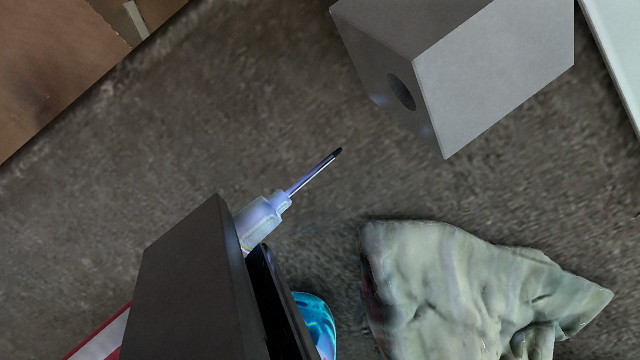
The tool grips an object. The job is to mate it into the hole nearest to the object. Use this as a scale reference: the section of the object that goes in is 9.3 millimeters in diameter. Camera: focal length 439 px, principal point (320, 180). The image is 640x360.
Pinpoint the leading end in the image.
(342, 148)

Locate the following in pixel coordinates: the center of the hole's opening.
(401, 92)

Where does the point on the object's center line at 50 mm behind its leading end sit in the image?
(192, 274)

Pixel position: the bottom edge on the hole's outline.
(414, 111)

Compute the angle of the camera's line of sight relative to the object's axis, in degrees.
80°

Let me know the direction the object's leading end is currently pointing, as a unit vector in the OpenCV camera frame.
[0.76, -0.65, 0.09]

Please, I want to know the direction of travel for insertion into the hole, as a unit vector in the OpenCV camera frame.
[0.80, -0.59, 0.03]

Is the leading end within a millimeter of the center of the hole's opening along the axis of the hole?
No

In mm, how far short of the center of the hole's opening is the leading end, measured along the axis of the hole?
21.9 mm

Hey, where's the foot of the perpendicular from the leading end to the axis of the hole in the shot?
(335, 140)

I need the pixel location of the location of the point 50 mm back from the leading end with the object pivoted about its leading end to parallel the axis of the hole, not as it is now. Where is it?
(187, 262)

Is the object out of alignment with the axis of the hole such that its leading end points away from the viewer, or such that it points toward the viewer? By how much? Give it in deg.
Away, 4°

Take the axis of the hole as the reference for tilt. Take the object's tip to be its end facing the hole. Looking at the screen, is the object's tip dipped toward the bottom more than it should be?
No
